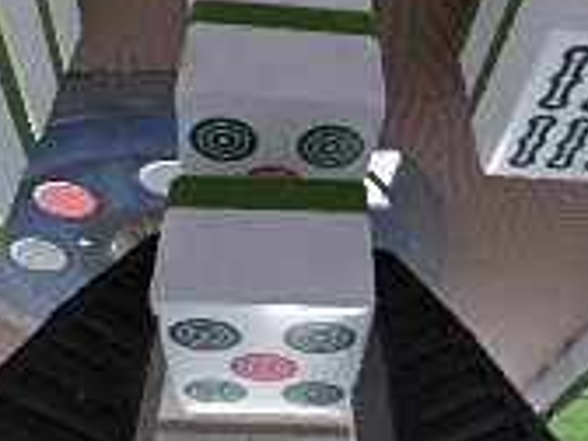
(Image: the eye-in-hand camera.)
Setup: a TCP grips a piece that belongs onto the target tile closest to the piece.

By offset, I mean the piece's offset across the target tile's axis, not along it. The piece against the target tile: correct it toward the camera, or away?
toward the camera
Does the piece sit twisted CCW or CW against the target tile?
It sits twisted 4.0° CCW.
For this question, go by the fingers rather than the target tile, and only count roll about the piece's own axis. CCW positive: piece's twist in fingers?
+5.3°
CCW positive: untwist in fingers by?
-5.3°
